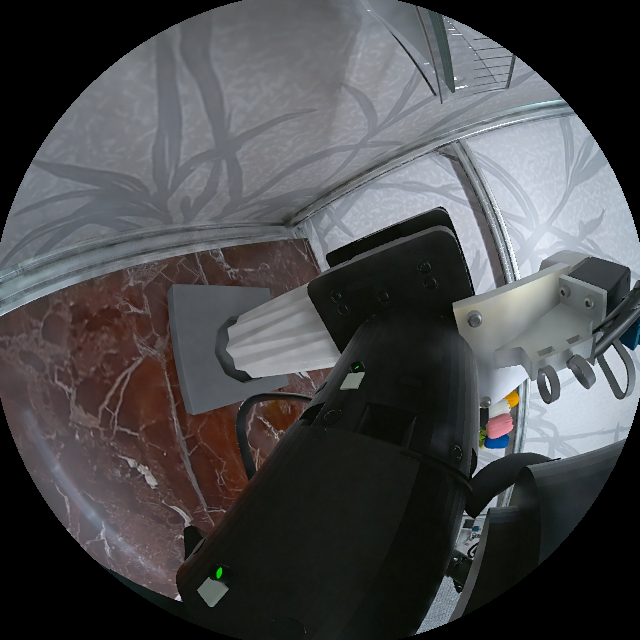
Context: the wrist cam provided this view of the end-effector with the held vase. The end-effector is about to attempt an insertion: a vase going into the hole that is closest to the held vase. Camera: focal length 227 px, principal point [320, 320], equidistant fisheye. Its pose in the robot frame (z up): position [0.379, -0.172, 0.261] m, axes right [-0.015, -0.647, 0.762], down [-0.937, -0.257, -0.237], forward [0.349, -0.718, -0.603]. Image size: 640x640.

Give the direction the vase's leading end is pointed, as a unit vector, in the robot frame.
[-0.02, 0.01, -1.00]
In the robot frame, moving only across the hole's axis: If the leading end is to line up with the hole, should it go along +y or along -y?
+y
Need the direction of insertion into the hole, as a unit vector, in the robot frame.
[0.00, 0.00, -1.00]
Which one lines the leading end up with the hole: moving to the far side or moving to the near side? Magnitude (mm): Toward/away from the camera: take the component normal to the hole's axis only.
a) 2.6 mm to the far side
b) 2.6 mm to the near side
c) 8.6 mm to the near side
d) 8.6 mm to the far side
c
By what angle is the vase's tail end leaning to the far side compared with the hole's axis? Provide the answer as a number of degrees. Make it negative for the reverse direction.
+1.0
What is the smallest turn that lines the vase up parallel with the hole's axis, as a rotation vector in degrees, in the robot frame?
[-1, -1, 0]
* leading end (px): [252, 345]
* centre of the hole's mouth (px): [245, 348]
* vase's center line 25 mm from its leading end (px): [264, 342]
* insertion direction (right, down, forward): [-0.76, 0.24, 0.60]
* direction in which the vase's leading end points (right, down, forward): [-0.77, 0.25, 0.59]
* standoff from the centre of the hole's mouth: 4.5 mm
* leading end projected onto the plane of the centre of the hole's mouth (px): [250, 346]
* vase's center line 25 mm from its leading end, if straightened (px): [264, 342]
